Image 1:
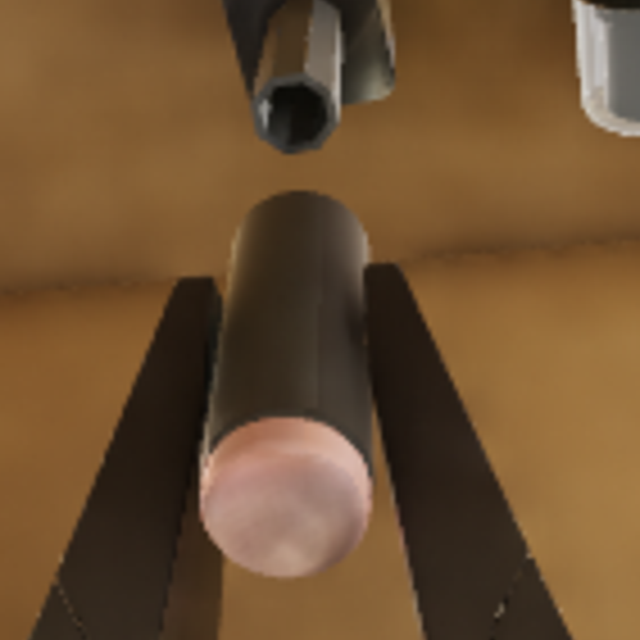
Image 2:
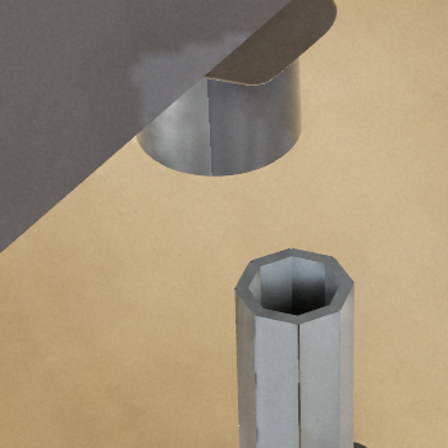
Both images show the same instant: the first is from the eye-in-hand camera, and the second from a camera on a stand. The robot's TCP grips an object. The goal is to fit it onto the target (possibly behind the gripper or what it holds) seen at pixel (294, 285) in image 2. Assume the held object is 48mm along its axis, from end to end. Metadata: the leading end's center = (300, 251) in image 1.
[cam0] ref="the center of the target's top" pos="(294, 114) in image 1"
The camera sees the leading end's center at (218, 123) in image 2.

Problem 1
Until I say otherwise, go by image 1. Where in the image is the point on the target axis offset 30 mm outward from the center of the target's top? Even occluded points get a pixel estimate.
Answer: (282, 209)
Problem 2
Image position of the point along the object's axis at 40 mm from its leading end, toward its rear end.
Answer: (287, 463)
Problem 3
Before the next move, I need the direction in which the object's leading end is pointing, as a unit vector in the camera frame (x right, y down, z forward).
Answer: [0.04, -0.35, 0.94]
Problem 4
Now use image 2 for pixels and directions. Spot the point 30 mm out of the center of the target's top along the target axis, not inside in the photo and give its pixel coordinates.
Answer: (291, 60)
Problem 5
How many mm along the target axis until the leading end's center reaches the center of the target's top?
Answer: 25 mm
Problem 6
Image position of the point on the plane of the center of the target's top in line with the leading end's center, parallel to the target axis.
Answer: (224, 311)
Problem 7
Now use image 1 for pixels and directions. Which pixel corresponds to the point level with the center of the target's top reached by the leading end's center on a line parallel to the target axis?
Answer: (308, 167)
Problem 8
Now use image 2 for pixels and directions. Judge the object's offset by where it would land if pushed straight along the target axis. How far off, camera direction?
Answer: 4 mm too close to the camera.
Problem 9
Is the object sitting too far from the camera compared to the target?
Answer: No
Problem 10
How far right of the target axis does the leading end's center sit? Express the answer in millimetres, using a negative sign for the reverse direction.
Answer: -8
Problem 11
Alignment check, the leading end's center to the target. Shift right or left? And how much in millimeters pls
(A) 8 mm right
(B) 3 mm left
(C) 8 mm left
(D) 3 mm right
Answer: A
